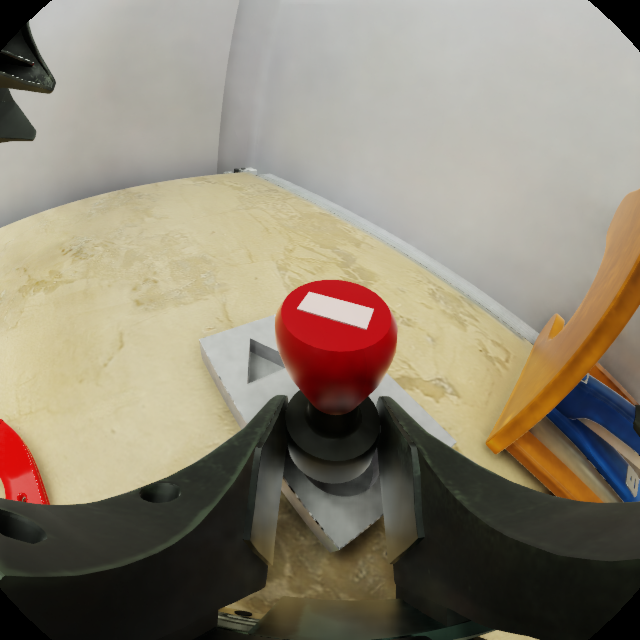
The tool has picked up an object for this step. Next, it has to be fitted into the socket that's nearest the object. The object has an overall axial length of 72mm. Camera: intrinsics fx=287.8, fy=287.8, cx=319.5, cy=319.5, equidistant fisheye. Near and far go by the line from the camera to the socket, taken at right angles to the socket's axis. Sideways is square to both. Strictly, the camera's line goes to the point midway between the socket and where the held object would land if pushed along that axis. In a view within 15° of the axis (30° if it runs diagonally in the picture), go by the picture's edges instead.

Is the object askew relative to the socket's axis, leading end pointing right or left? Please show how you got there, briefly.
Leading end at (330, 443)
50 mm back along its center line: (330, 368)
If it were straight, that would be at (364, 373)
The difference has a component of 32.2 px left
At about 3.27 px/mm, that's 32.2 / 3.27 = 9.8 mm
Its back end leans asin(9.8 / 50) = 11° that way, so its leading end points right
Answer: right
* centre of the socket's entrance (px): (339, 454)
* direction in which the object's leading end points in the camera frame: [0.03, 0.78, 0.62]
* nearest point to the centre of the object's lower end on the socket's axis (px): (342, 450)
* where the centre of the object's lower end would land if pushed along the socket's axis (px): (328, 448)
